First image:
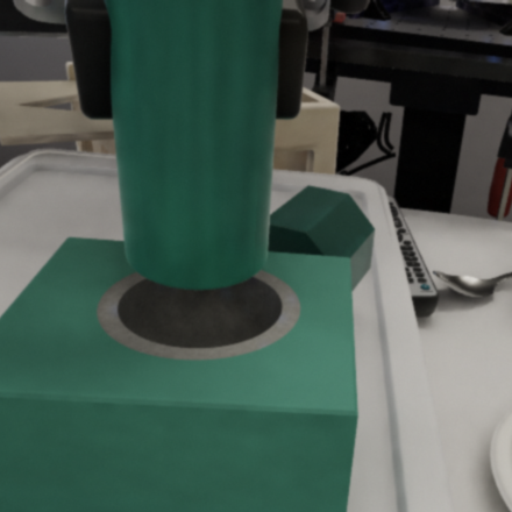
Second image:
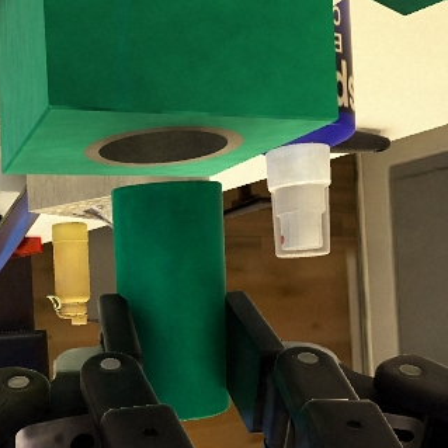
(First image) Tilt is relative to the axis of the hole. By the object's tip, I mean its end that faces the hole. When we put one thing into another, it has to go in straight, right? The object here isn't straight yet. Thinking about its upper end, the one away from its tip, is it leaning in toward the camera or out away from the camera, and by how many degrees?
In toward the camera, 5.5 degrees.
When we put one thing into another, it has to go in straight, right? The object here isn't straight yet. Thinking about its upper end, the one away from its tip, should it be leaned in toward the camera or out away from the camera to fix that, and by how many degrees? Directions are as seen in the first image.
Out away from the camera, 5.5 degrees.
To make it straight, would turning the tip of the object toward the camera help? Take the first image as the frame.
Yes
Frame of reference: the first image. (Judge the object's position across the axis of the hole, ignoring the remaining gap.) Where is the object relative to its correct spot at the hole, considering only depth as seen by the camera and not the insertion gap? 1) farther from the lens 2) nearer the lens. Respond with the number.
1
